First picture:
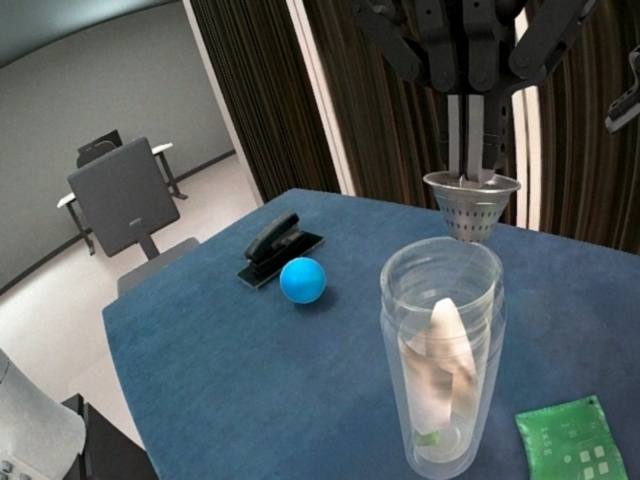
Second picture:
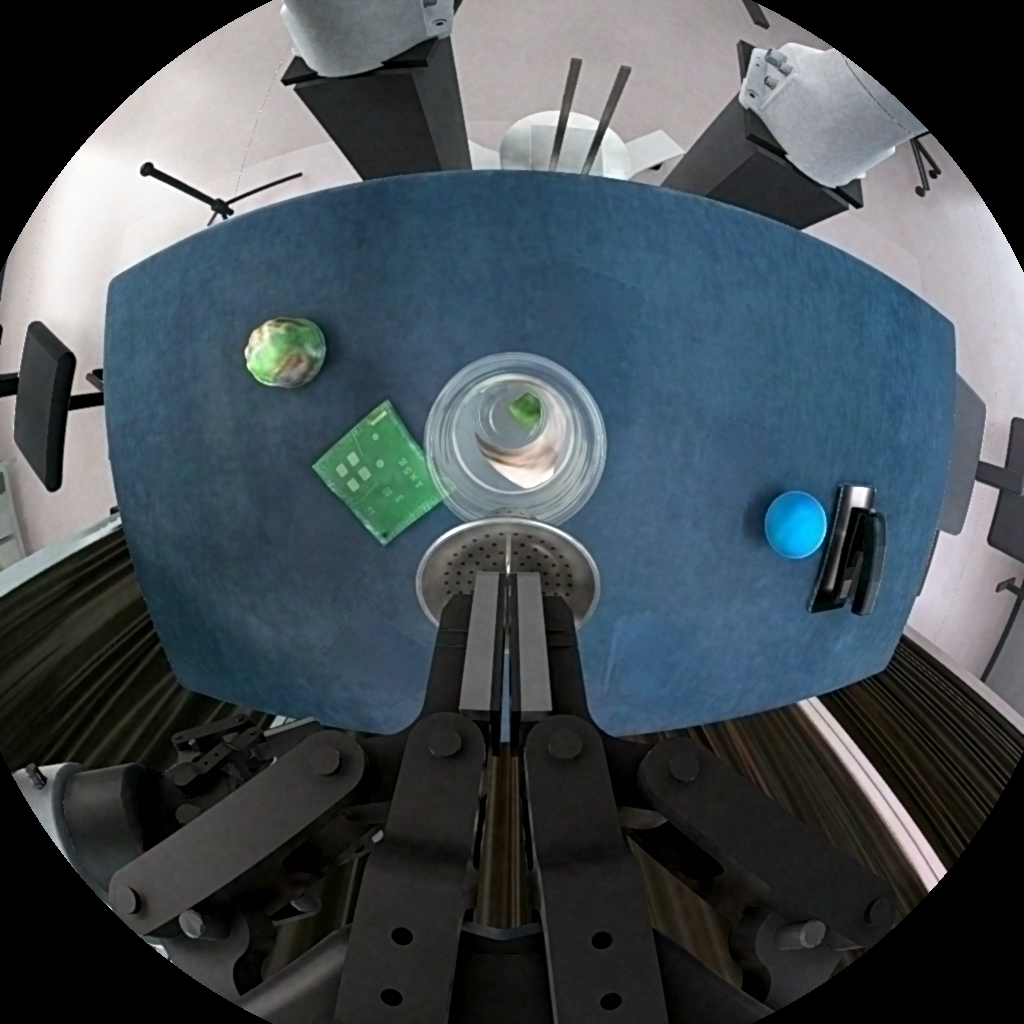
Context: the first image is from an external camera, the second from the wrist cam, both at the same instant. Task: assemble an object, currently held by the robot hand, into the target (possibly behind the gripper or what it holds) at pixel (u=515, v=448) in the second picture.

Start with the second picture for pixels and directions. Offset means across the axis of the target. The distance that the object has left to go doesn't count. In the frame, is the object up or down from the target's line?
It's down from the line in the frame.

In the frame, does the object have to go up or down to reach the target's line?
It has to go up in the frame.

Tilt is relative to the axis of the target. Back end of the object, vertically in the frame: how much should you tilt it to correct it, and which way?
14°, up

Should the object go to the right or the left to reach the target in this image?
The right
